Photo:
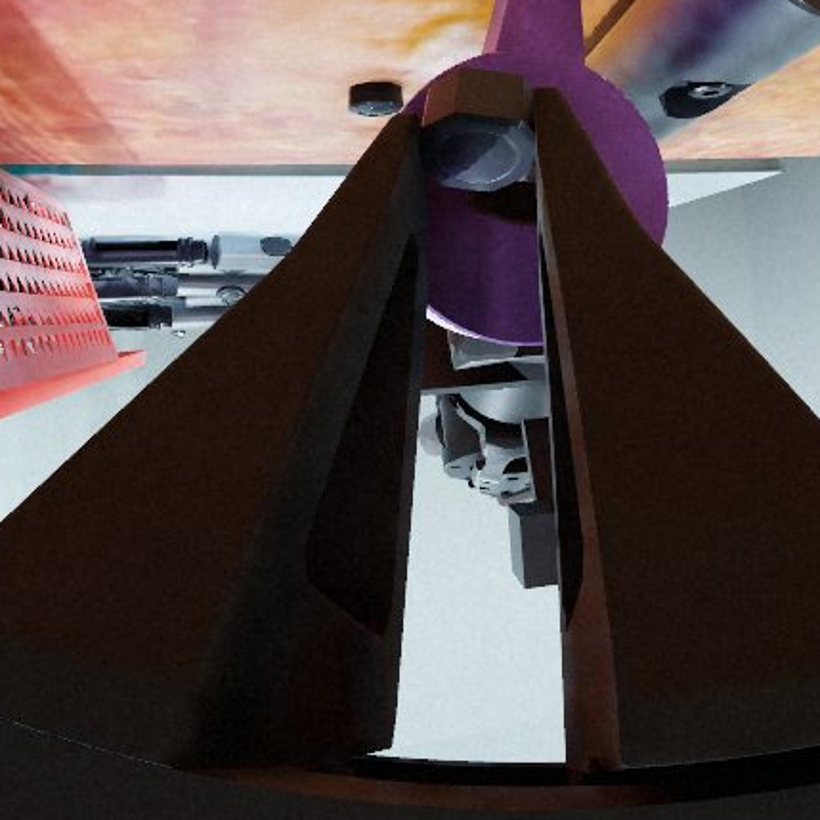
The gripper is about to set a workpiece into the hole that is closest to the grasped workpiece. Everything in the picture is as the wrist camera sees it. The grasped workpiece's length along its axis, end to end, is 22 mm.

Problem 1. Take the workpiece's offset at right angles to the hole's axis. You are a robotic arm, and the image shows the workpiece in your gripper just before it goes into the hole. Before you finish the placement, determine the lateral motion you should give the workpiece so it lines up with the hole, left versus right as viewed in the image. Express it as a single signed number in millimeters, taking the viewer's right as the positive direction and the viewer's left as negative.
+9.4 mm
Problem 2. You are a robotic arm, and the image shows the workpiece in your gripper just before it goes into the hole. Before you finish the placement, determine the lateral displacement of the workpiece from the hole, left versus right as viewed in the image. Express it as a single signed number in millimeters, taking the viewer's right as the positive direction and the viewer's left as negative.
-9.4 mm
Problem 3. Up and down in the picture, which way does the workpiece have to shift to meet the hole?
Down
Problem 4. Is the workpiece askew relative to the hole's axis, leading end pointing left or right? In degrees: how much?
right, 1°
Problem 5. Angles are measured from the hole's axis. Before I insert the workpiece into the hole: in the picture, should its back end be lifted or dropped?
Dropped
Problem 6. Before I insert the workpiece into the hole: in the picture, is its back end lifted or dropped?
Lifted
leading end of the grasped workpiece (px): (468, 169)
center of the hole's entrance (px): (529, 193)
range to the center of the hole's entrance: 11.4 cm
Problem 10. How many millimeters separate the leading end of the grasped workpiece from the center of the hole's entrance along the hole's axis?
Can't tell exactly when looking along the axis: roughly 0 to 8 mm. A look from the side would settle it.
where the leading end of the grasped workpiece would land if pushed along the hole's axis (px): (464, 173)
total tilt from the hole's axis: 12°
